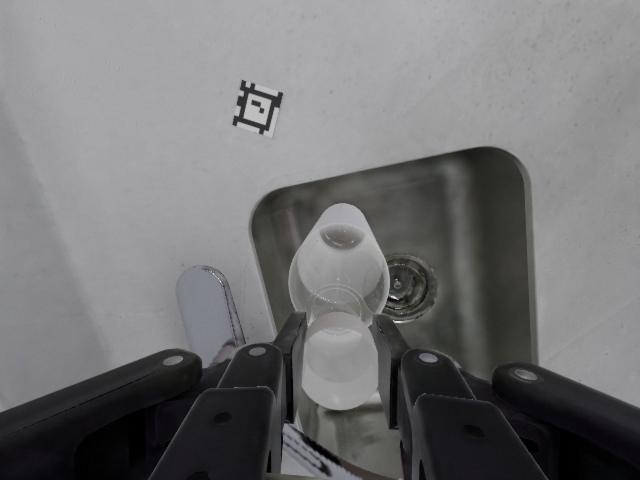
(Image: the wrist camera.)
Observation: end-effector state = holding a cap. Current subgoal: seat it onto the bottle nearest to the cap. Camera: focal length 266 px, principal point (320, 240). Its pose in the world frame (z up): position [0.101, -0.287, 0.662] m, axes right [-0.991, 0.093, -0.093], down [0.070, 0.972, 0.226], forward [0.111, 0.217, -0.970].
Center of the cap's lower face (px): (338, 347)
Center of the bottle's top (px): (335, 314)
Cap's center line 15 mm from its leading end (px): (338, 365)
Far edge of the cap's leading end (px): (336, 382)
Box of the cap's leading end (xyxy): [302, 311, 374, 382]
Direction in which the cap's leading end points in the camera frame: [0.07, -0.03, 1.00]
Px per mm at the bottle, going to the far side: 1.7
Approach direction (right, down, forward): [0.09, -0.23, 0.97]
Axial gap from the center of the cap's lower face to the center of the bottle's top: 32.6 mm
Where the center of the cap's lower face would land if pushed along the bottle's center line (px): (339, 309)
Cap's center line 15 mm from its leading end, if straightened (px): (337, 373)
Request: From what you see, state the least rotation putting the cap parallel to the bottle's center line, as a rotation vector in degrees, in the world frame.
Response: [-11, 2, 0]
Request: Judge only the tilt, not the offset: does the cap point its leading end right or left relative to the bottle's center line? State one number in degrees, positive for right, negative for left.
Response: -1
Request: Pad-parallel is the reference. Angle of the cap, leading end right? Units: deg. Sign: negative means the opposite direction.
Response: 0
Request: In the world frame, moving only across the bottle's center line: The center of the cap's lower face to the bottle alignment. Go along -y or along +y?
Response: +y
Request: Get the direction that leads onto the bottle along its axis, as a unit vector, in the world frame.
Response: [0.00, 0.00, -1.00]
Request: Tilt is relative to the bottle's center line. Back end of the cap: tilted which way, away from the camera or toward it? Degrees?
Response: Toward the camera, 12°
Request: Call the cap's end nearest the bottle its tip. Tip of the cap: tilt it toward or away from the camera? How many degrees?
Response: Toward, 12°
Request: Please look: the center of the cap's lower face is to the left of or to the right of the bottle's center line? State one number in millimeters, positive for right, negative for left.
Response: +2.1
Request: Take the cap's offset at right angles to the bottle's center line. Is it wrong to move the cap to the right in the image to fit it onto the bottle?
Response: Yes
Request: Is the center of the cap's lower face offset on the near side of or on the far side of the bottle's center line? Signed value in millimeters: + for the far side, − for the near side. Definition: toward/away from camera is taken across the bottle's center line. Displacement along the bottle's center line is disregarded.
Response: -3.0
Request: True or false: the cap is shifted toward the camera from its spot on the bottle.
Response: True
